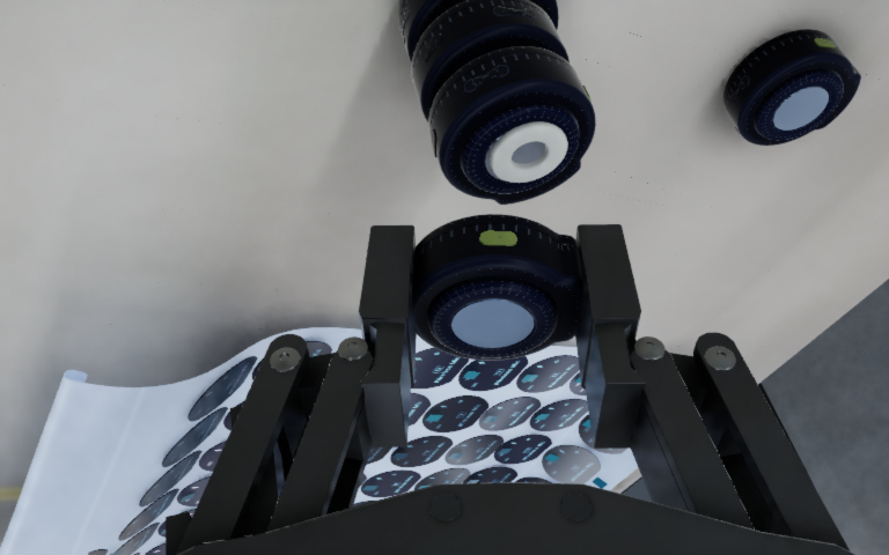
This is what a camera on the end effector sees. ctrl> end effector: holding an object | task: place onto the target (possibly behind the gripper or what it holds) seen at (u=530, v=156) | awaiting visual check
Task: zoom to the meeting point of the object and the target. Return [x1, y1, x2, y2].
[370, 70, 680, 380]
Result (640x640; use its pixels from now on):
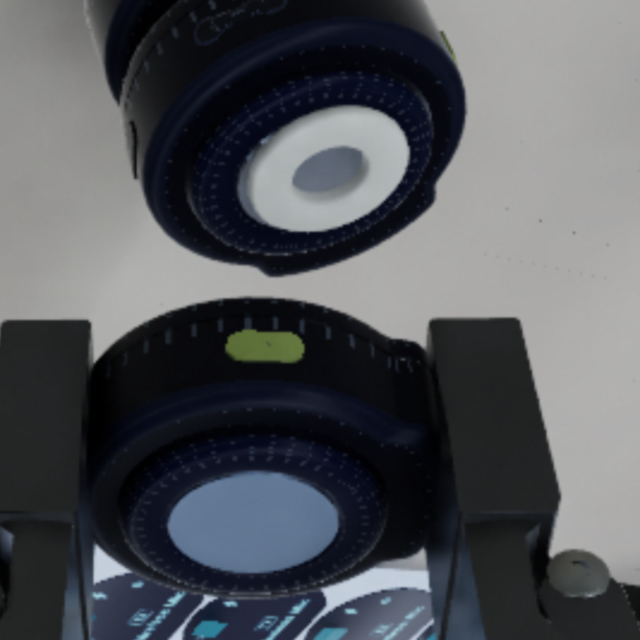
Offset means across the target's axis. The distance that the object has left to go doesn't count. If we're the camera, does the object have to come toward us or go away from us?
toward us
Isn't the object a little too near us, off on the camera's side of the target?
No
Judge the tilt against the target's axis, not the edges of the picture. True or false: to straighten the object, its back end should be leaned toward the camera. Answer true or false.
false
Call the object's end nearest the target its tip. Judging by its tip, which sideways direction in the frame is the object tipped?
Right
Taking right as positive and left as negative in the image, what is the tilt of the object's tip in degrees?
12.7°
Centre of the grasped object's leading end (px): [260, 409]
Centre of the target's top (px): [331, 177]
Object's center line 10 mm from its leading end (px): [263, 504]
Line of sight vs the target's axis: 49.8°
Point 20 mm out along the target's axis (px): [404, 356]
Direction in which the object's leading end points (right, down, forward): [0.01, -0.78, 0.62]
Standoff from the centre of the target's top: 14.4 mm
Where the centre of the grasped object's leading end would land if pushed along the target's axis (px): [217, 284]
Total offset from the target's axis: 15.0 mm
